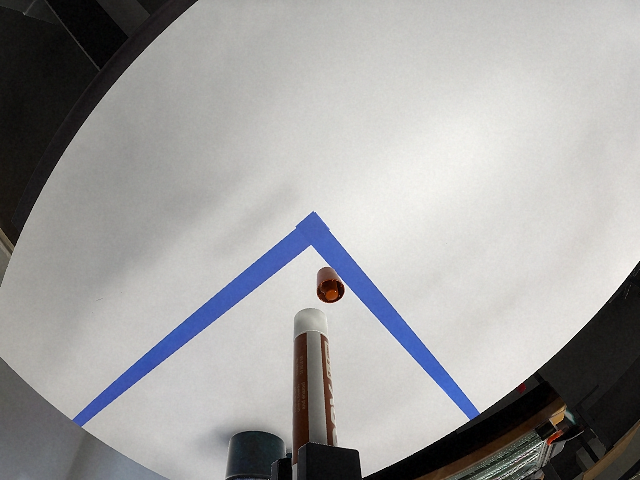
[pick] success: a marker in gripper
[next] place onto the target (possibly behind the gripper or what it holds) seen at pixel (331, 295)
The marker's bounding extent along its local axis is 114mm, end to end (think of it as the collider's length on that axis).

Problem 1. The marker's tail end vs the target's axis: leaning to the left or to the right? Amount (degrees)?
Left, 5°
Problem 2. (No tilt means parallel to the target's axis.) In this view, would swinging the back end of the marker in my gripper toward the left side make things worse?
Yes
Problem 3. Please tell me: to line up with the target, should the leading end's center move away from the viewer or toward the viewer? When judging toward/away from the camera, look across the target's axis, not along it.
Away
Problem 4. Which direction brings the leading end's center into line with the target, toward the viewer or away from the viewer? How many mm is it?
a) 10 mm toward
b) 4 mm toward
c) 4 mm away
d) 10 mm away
d
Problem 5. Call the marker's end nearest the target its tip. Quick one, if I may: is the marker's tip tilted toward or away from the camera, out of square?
Toward
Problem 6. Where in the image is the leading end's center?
(310, 319)
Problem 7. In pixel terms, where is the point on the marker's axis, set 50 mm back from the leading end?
(313, 399)
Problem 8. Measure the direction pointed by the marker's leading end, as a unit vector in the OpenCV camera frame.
[-0.04, -0.50, 0.87]
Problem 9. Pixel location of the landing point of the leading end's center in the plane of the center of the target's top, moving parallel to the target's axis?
(306, 286)
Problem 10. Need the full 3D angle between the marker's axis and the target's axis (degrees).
9°
